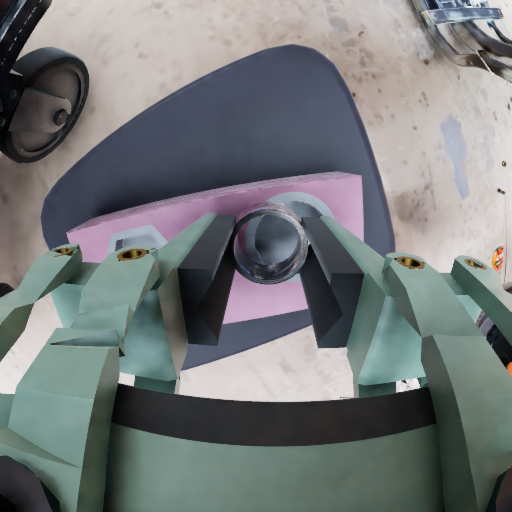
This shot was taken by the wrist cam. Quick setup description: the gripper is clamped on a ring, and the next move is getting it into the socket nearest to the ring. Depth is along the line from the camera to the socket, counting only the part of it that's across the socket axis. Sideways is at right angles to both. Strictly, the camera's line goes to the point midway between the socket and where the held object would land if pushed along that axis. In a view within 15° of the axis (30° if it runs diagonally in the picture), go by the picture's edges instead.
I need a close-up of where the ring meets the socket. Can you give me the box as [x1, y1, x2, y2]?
[140, 140, 350, 350]
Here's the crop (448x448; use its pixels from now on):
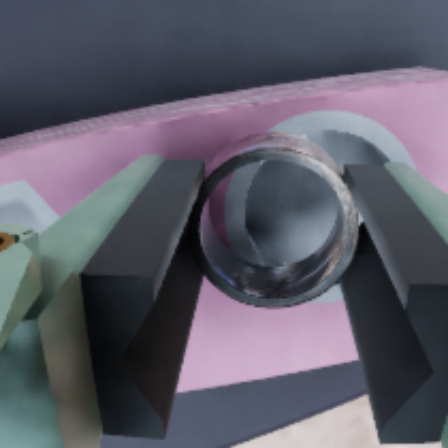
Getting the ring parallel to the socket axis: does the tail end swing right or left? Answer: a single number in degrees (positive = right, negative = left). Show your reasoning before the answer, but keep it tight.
Leading end at (273, 207)
10 mm back along its center line: (273, 224)
If it were straight, that would be at (280, 223)
The difference has a component of 6.4 px left
At about 5.66 px/mm, that's 6.4 / 5.66 = 1.1 mm
Its tail end leans asin(1.1 / 10) = 6° that way, so its leading end points right
=> 6
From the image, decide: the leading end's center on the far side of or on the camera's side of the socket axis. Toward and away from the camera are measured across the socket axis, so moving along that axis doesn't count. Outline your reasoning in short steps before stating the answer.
Leading end at (273, 207), socket at (326, 212)
Gap along the axis ≈ 3.8 mm
Pushed straight in, it lands at (270, 201)
Its miss has a component of 38.5 px towards the camera
Scale that way ≈ 4.65 px/mm
Offset = 38.5 / 4.65 = 8.3 mm
=> camera's side
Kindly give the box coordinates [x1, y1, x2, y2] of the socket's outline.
[244, 130, 403, 286]
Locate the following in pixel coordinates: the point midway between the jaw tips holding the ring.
(273, 218)
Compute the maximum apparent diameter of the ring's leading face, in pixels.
152
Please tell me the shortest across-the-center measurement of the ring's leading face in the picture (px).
144
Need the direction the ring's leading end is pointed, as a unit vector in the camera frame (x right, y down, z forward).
[0.04, -0.37, 0.93]
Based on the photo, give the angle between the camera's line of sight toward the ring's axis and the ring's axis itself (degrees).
18
